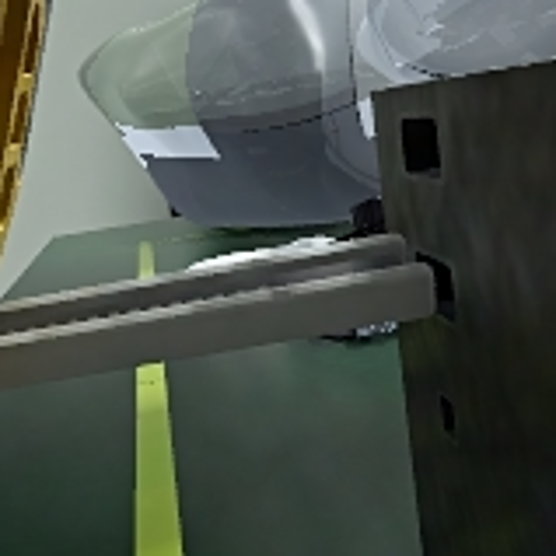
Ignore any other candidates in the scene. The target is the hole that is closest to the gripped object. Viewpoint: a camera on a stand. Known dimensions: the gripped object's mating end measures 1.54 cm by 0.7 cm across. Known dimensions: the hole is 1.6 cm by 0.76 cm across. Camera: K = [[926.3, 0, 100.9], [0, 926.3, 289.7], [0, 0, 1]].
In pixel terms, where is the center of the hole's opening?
(434, 285)
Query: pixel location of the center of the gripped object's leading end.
(419, 271)
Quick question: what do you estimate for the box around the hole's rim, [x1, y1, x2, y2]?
[413, 250, 457, 325]
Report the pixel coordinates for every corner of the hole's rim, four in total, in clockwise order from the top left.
(413, 250), (451, 266), (457, 325), (419, 302)
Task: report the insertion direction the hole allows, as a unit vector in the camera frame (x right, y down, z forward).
[0.99, -0.15, -0.07]
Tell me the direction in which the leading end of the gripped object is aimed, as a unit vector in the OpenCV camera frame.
[0.98, -0.18, -0.08]
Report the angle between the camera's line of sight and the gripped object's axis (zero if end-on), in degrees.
76°
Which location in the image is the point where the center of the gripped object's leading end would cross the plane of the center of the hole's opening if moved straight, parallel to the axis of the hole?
(441, 267)
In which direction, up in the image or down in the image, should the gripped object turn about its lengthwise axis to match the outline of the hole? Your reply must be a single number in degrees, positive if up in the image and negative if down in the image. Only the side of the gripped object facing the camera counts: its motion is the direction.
+12
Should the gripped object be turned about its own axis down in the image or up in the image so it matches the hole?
Up
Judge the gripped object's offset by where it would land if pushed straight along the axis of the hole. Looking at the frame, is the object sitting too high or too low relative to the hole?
Too high
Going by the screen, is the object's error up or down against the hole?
The error is up on the screen.
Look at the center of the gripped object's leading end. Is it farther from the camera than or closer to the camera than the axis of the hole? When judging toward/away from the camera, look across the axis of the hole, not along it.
Closer
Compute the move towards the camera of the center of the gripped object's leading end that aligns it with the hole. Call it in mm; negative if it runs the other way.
-4
